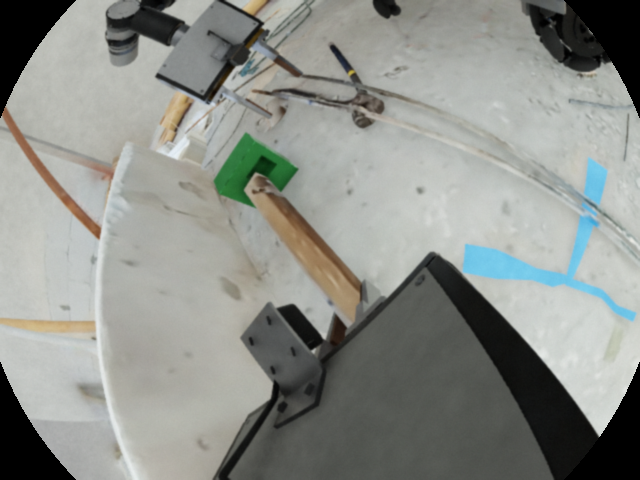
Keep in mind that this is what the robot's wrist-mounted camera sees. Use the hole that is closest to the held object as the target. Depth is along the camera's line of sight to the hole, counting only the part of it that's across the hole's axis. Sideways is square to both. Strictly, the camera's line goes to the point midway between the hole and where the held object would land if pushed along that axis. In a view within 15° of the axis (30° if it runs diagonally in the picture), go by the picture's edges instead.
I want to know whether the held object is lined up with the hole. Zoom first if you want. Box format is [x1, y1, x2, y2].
[220, 140, 320, 240]
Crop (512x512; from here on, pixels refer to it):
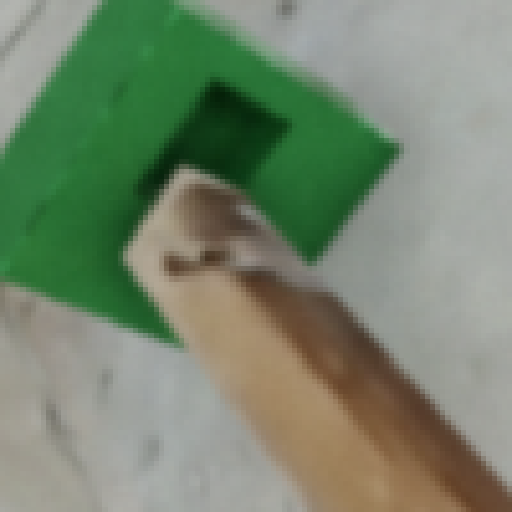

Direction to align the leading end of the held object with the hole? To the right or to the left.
Right

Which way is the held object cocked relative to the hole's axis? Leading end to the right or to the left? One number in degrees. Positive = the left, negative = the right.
0

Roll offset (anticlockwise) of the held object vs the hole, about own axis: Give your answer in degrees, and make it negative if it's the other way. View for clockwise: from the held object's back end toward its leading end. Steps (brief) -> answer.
Across its leading end, its midline runs from (151, 266) to (213, 178)
Matched to the hole, that would run from (151, 266) to (214, 179)
So it's rolled about 1° anticlockwise
=> 1

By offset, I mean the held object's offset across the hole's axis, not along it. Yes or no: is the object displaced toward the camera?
No

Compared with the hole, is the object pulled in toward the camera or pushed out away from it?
Pushed out

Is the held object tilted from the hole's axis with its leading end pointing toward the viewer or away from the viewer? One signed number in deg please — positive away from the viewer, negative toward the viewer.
-3

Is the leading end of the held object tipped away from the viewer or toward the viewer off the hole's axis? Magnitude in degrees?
Toward, 3 deg

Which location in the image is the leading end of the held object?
(182, 223)

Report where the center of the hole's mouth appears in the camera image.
(213, 157)

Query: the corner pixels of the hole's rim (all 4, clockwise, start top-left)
(213, 77), (292, 124), (213, 231), (132, 192)

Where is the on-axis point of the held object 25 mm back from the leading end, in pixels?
(225, 281)

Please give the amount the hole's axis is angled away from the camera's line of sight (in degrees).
36 deg

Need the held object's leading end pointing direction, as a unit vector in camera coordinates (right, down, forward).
[-0.56, -0.67, 0.49]

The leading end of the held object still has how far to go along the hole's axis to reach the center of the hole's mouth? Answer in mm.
3.2 mm

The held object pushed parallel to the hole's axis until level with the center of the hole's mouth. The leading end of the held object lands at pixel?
(177, 216)

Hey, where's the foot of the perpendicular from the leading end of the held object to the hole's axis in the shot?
(218, 163)
